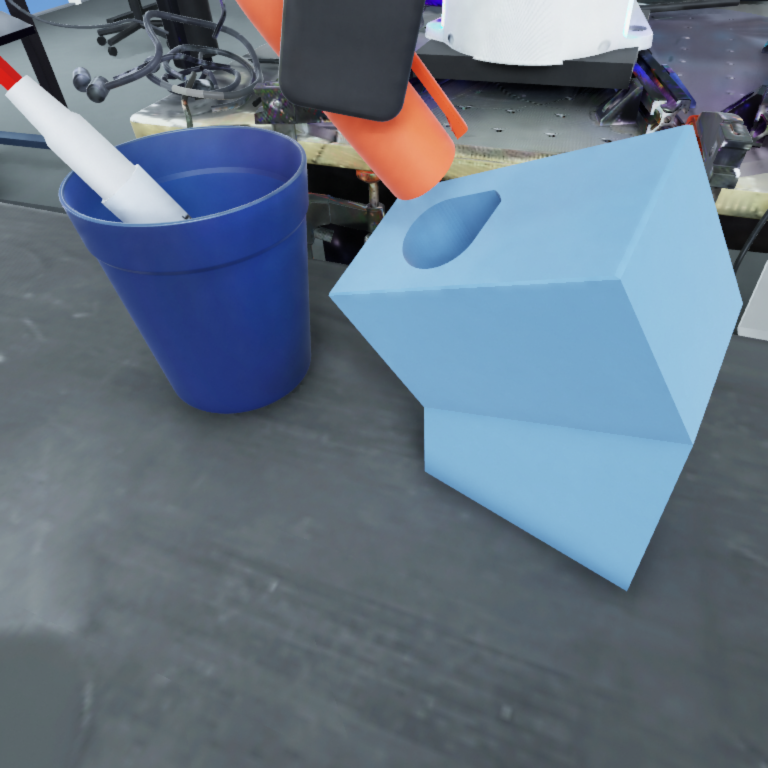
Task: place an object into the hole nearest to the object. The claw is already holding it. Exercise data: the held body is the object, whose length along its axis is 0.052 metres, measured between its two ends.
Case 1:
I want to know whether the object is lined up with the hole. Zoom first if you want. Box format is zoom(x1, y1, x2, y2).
zoom(320, 60, 600, 340)
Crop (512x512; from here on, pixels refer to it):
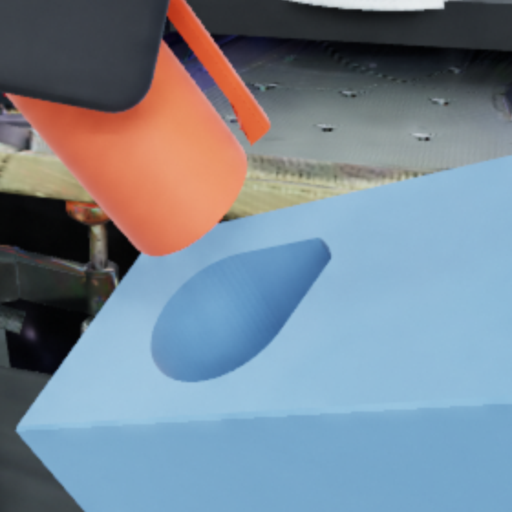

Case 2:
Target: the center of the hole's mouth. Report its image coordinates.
(227, 309)

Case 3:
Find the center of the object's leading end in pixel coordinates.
(194, 193)

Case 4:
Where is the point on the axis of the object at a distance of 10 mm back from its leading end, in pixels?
(141, 127)

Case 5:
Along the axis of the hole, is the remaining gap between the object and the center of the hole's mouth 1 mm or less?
No

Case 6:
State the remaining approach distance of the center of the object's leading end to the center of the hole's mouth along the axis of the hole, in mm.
13.9 mm

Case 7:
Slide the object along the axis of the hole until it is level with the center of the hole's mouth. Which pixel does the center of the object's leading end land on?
(250, 285)

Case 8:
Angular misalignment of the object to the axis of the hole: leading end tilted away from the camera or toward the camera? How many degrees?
Away, 1°

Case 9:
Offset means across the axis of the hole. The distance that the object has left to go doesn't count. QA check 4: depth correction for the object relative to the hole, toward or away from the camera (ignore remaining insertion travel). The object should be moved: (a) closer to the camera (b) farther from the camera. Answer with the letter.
a

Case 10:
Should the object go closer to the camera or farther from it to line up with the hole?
Closer

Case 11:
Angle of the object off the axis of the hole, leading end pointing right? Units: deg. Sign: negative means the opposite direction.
+7

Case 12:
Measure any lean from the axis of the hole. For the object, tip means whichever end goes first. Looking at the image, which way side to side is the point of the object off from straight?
Right
